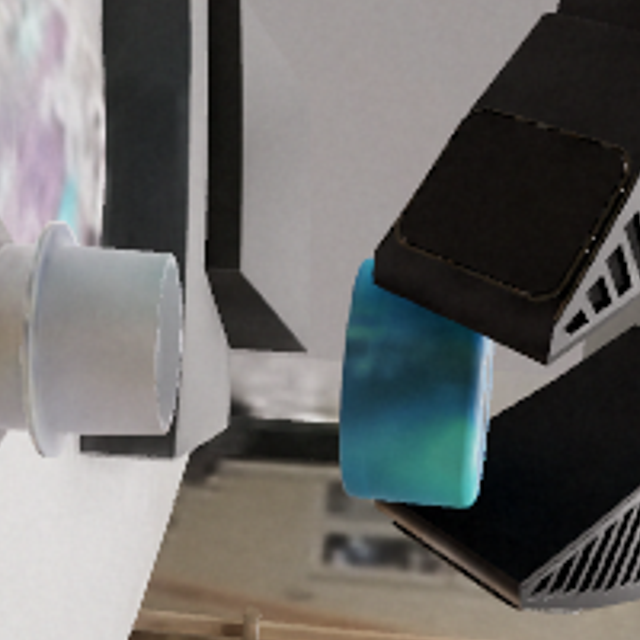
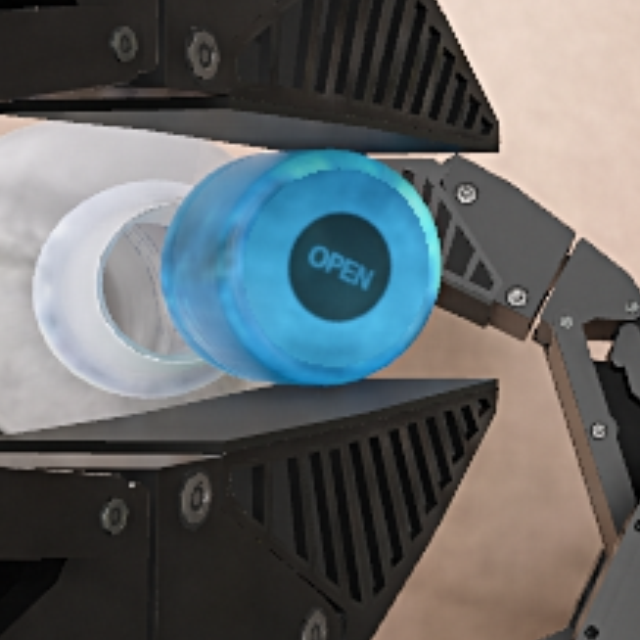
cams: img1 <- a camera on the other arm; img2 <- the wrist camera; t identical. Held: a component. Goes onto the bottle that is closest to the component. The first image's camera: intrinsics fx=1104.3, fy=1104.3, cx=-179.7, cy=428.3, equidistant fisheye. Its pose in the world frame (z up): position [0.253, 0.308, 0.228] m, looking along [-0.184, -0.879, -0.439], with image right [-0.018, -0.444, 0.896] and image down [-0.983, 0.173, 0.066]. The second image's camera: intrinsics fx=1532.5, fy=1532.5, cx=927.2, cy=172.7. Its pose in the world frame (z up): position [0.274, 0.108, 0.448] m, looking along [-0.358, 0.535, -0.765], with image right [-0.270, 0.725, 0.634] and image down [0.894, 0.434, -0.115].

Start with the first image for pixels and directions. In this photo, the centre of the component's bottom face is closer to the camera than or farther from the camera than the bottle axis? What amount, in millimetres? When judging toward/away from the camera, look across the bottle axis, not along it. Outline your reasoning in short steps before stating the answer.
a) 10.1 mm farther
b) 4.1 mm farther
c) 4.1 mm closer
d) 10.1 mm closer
The first image: leading end at (360,377), bottle at (169,344)
The second image: leading end at (276,266), bottle at (184,282)
Let g be the gap along the axis, d the offset away from the first image's camera, and s the offset downward in the first image
s ≈ 3.0 mm
In the first image it looks 25.7 mm out along the axis: 0.99 g + 0.14 d = 25.7
In the second image it looks 11.3 mm out along the axis: 0.24 g - 0.7 d + 0.68 s = 11.3
Solving: g = 26.5 mm, d = -4.1 mm
=> c
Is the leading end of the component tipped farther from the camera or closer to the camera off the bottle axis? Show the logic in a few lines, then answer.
If it were straight, the component would be seen about 92° from end-on
It's seen about 81° from end-on
Its back end leans 92 - 81 = 11° closer to the camera, so its leading end points farther from the camera
=> Farther
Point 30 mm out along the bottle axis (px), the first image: (385,356)
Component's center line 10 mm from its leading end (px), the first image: (434,384)
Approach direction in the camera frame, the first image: [-0.90, -0.07, 0.44]
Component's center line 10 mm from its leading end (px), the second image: (313,266)
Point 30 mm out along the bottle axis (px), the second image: (244,268)
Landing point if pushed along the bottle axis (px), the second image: (221,278)
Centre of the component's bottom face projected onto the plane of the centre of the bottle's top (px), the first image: (164,365)
